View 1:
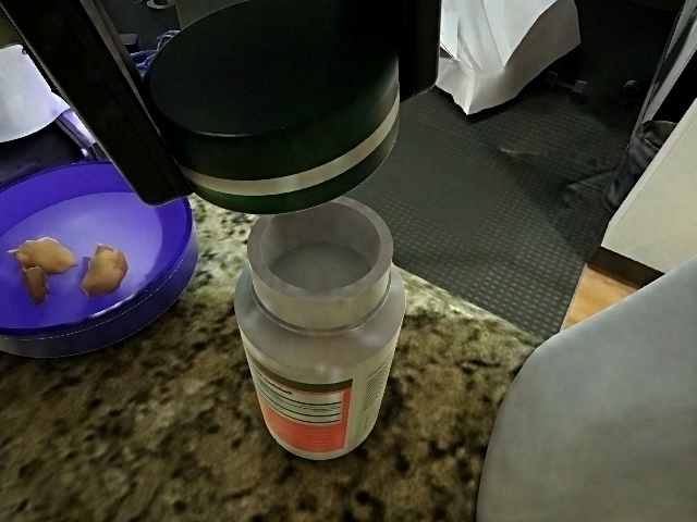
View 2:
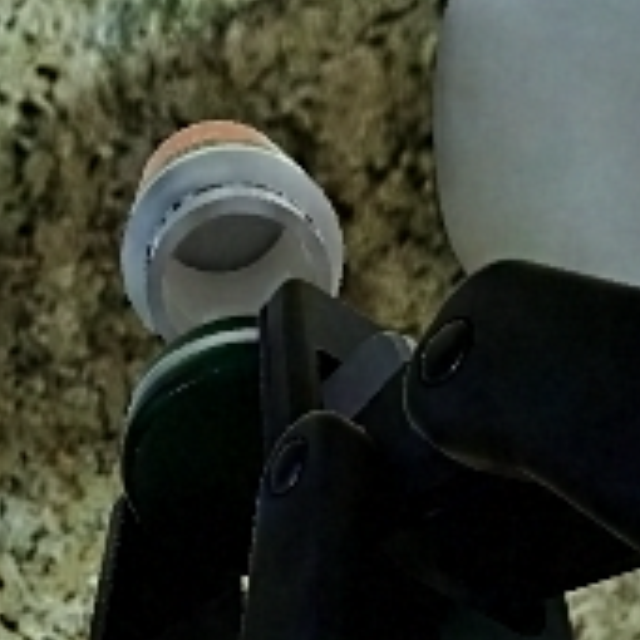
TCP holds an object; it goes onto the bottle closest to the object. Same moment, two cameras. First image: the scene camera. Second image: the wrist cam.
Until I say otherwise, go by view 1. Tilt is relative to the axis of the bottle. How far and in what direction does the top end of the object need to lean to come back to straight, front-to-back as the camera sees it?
5.8° away from the camera
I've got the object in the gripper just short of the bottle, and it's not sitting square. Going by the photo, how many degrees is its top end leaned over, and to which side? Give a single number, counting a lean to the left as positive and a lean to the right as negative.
9.8°
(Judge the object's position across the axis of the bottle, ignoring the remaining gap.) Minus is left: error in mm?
-6.4 mm
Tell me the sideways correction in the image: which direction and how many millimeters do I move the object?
Right, 6.4 mm
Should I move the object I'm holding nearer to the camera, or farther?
I should move it farther.
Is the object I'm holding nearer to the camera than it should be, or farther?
It's nearer than it should be.
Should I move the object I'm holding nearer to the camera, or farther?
I should move it farther.
